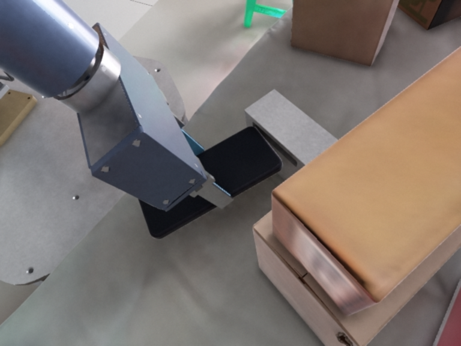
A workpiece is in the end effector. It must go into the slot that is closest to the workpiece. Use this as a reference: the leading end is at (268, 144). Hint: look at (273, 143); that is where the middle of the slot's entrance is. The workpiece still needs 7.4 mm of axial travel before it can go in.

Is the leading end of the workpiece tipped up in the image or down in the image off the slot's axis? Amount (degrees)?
7 degrees down

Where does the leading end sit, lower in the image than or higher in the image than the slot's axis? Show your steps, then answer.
Leading end at (268, 144), slot at (273, 143)
Gap along the axis ≈ 7.4 mm
Pushed straight in, it lands at (273, 141)
Its miss has a component of 2.2 px up in the image
Scale that way ≈ 0.83 px/mm
Offset = 2.2 / 0.83 = 2.7 mm
Answer: higher

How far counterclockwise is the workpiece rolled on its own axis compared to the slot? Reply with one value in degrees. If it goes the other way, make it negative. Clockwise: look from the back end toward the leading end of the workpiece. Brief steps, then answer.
Across its leading end, its midline runs from (255, 127) to (283, 163)
Matched to the slot, that would run from (254, 125) to (284, 165)
So it's rolled about 9° counterclockwise
Answer: +9

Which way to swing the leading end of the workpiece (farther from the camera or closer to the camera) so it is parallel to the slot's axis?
farther
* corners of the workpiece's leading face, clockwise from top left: (254, 125), (283, 160), (284, 165), (256, 130)
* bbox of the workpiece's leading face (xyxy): [254, 125, 284, 165]
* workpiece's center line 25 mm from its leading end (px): (250, 154)
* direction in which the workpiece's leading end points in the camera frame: [0.87, -0.49, 0.06]
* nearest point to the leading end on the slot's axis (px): (269, 147)
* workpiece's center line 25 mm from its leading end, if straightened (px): (252, 156)
